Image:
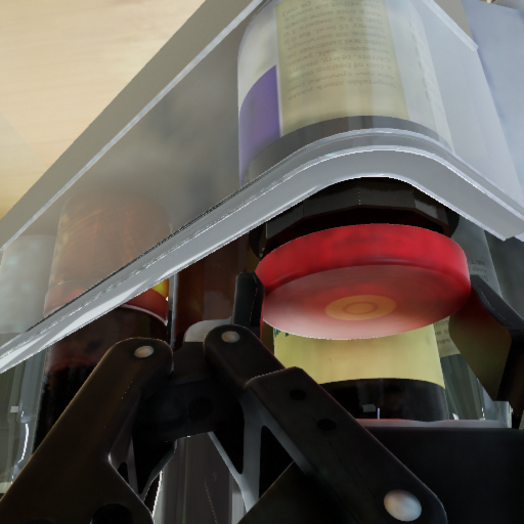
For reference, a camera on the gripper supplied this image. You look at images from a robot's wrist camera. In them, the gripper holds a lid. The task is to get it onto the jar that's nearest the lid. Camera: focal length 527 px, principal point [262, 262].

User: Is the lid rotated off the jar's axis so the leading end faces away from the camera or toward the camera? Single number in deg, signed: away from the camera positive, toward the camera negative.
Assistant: 0

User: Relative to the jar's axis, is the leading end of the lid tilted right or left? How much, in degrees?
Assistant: 1 degree right

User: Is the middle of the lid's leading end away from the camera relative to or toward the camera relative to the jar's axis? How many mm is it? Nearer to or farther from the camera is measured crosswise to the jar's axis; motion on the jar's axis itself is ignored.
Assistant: 6 mm away

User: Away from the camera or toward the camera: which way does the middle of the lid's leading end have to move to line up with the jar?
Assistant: Toward
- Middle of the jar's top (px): [354, 257]
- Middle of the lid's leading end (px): [356, 275]
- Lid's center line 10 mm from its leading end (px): [359, 305]
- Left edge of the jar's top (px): [261, 267]
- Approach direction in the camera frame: [-0.02, -0.89, 0.45]
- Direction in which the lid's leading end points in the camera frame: [-0.01, -0.90, 0.44]
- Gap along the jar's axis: 3 mm
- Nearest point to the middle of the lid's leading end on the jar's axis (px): [355, 266]
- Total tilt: 1 degree
